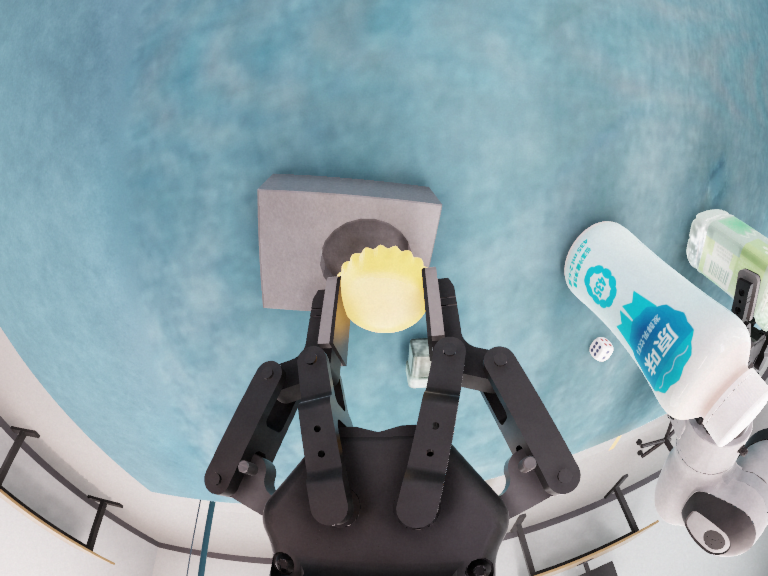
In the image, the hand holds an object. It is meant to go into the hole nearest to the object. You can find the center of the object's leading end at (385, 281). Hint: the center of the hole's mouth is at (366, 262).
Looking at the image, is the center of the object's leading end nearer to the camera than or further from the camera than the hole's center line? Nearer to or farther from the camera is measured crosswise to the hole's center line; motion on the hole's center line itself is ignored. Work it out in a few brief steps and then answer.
Leading end at (385, 281), hole at (366, 262)
Gap along the axis ≈ 15.5 mm
Pushed straight in, it lands at (382, 266)
Its miss has a component of 6.5 px further from the camera
Scale that way ≈ 1.66 px/mm
Offset = 6.5 / 1.66 = 3.9 mm
Answer: Further
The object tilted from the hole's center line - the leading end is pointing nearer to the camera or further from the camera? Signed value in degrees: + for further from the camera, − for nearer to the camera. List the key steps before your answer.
If it were straight, the object would be seen about 31° from end-on
It's seen about 38° from end-on
Its rear end leans 38 - 31 = 7° further from the camera, so its leading end points nearer to the camera
Answer: -7
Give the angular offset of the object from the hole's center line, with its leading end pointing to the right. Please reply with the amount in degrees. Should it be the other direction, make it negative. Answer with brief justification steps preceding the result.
Leading end at (385, 281)
20 mm back along its center line: (383, 309)
If it were straight, that would be at (388, 304)
The difference has a component of 5.5 px to the left
At about 2.24 px/mm, that's 5.5 / 2.24 = 2.5 mm
Its rear end leans asin(2.5 / 20) = 7° that way, so its leading end points to the right
Answer: 7
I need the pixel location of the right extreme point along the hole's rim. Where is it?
(412, 256)
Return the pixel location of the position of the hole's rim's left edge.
(320, 267)
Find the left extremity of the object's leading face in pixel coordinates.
(340, 283)
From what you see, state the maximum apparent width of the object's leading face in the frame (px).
89
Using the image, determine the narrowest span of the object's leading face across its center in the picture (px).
70
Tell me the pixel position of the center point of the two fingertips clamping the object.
(383, 293)
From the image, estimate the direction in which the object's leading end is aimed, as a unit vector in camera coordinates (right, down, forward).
[0.03, -0.63, 0.77]
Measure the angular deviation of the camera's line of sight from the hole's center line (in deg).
28
